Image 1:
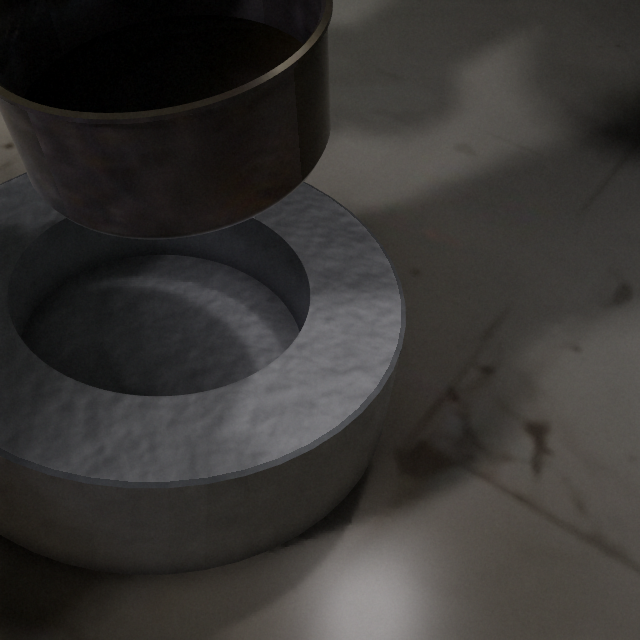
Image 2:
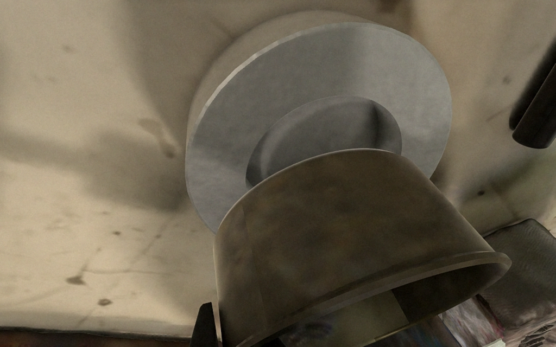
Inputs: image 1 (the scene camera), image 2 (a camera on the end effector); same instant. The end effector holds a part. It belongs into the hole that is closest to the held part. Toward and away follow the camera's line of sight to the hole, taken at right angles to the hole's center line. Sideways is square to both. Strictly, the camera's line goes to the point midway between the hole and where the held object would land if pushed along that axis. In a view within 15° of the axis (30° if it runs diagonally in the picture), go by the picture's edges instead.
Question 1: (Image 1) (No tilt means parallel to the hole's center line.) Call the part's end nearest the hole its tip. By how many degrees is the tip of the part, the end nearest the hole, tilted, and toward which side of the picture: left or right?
10° to the right

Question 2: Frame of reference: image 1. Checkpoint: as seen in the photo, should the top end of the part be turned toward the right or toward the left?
right

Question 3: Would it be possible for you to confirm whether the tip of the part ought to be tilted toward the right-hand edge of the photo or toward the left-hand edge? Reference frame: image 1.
It ought to be tilted toward the left-hand edge.

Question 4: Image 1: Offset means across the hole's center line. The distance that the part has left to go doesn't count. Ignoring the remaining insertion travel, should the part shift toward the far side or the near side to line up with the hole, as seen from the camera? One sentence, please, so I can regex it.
It should shift toward the near side.

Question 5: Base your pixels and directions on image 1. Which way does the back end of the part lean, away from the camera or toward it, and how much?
Toward the camera, 4 degrees.

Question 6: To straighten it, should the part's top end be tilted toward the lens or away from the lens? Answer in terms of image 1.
Away from the lens, 4 degrees.

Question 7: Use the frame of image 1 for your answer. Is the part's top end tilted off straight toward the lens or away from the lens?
Toward the lens, 4 degrees.

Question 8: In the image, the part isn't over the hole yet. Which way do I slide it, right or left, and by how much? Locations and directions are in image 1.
Left, 5 mm

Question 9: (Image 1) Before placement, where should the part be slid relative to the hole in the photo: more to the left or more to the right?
It should be slid more to the left.
